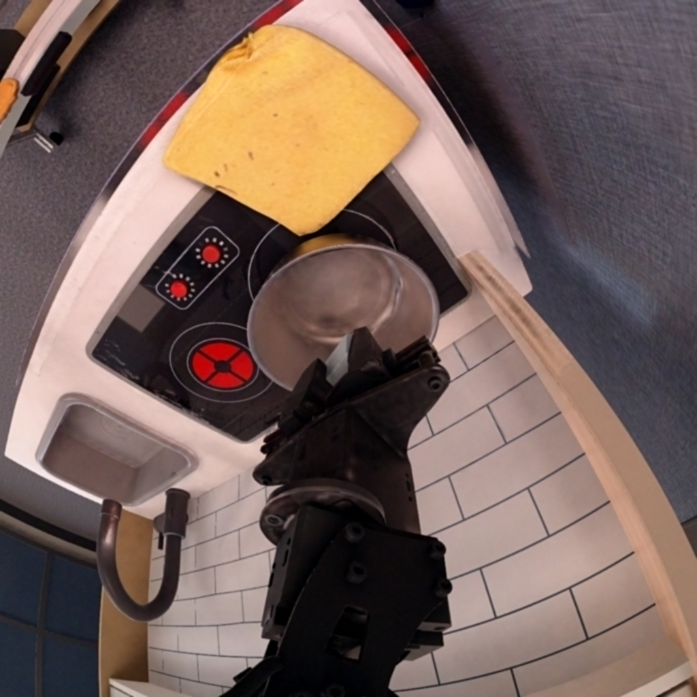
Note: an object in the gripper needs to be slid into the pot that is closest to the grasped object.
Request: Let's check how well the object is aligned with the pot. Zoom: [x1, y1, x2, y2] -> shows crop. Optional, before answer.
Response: [90, 170, 460, 540]
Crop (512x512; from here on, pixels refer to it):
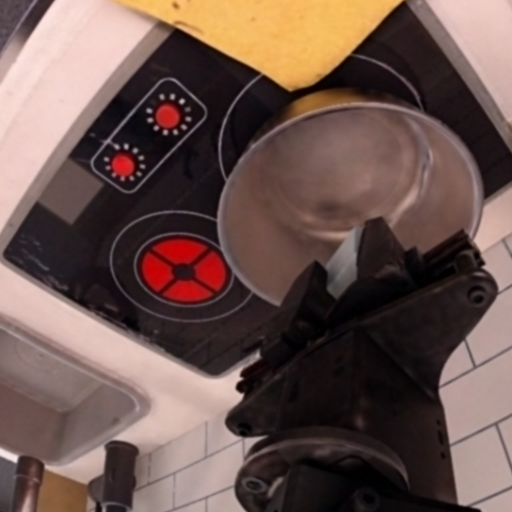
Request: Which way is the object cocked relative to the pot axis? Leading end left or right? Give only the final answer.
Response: right
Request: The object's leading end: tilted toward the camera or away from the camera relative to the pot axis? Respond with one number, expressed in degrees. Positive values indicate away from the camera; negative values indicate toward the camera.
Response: 15
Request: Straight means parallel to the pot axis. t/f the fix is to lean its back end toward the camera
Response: false
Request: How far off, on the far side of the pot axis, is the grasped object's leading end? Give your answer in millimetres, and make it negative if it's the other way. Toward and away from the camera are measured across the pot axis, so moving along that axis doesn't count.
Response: 9.8
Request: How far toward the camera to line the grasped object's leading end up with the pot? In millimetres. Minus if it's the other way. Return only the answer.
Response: 9.8
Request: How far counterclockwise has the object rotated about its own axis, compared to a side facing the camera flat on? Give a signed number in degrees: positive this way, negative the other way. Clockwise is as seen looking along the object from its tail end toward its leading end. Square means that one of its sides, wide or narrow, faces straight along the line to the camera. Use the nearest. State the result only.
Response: -35
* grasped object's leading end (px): [364, 258]
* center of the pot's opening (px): [355, 227]
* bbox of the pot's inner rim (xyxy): [225, 110, 477, 313]
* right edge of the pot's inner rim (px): [478, 197]
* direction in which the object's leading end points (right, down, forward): [0.01, -0.48, 0.88]
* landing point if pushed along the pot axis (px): [360, 243]
